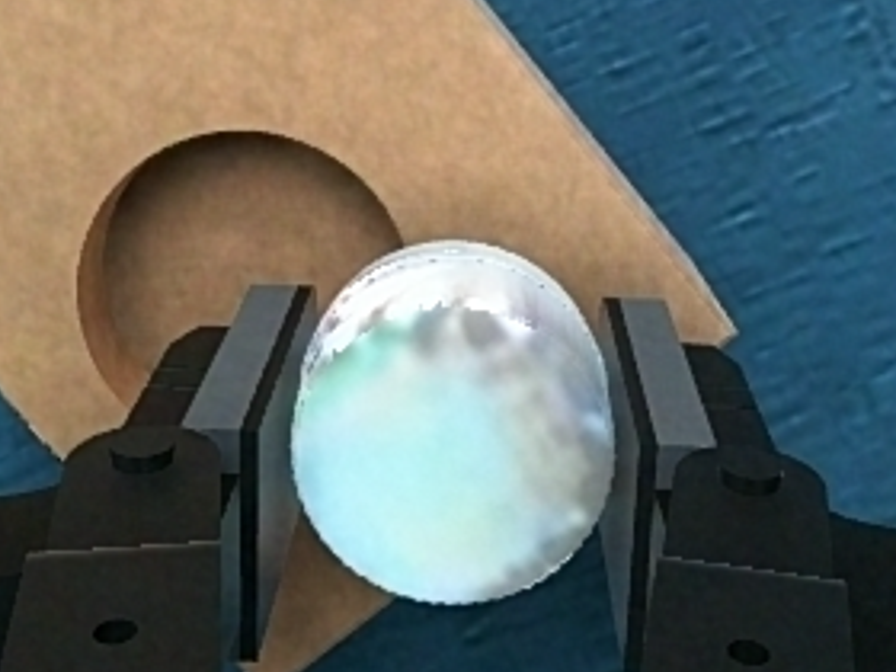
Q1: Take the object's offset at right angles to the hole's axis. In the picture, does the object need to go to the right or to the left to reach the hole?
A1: It needs to go to the left.
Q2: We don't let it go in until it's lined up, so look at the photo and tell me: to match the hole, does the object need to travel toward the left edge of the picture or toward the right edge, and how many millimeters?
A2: Toward the left edge, 24.7 mm
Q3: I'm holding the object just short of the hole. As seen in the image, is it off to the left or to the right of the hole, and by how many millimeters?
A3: To the right, 24.7 mm
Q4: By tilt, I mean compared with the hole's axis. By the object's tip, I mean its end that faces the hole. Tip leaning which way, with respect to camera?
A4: Toward the camera.
